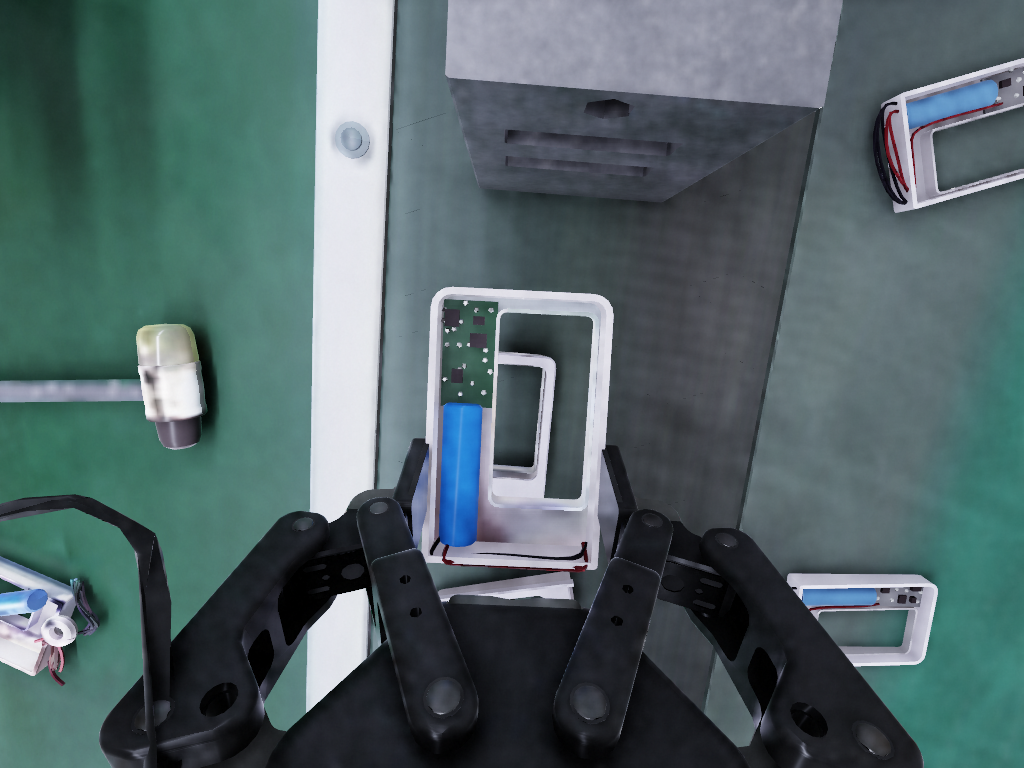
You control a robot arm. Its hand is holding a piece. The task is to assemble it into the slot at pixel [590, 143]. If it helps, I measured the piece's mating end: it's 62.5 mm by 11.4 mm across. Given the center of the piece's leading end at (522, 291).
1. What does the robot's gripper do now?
Tilt the piece's rear end 4° away from the camera, pivoting on its leading end. Move the piece 20 mm right and 35 mm away from the camera. Then guide it straight in.
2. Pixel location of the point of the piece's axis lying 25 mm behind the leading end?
(519, 362)
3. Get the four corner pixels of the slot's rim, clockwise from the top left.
(504, 129), (683, 143), (668, 156), (504, 143)
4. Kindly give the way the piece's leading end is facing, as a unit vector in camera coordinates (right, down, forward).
[0.05, -0.99, -0.11]
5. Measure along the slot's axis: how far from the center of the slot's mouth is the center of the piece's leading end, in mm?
60 mm
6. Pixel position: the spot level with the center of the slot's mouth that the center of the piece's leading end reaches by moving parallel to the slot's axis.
(536, 107)
